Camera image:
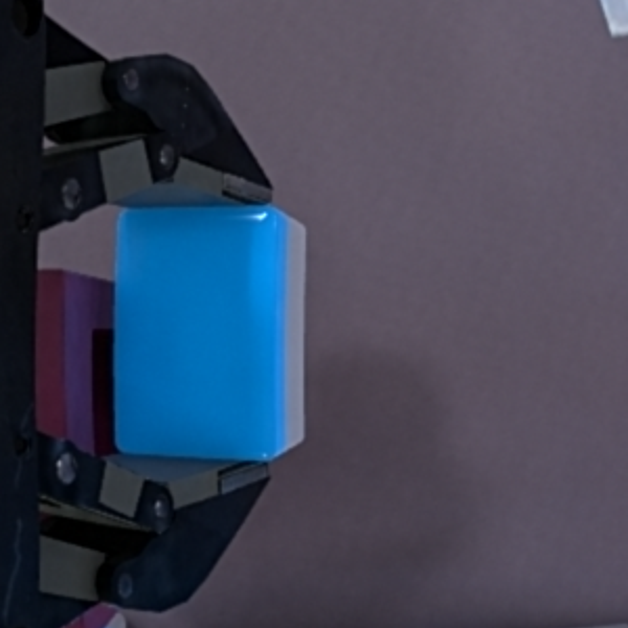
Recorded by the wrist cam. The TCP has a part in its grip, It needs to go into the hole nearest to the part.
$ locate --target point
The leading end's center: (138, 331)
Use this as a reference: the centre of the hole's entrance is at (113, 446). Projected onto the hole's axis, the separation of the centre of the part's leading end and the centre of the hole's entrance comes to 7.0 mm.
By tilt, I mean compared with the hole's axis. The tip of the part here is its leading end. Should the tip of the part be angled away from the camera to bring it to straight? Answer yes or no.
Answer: no

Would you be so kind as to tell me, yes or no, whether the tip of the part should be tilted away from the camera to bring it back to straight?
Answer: No

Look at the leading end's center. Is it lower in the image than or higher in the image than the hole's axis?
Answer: higher

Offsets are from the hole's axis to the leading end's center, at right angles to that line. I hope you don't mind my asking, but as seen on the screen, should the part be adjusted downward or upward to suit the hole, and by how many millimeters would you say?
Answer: Downward, 26.0 mm

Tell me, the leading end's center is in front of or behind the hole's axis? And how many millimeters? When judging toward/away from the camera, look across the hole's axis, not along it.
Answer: in front, 2.6 mm

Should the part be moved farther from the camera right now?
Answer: Yes
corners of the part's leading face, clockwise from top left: (116, 209), (164, 225), (162, 436), (114, 452)
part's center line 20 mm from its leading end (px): (219, 332)
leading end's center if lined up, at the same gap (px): (141, 446)
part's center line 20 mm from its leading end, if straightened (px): (223, 331)
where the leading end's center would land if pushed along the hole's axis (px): (109, 330)
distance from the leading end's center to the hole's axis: 26.1 mm
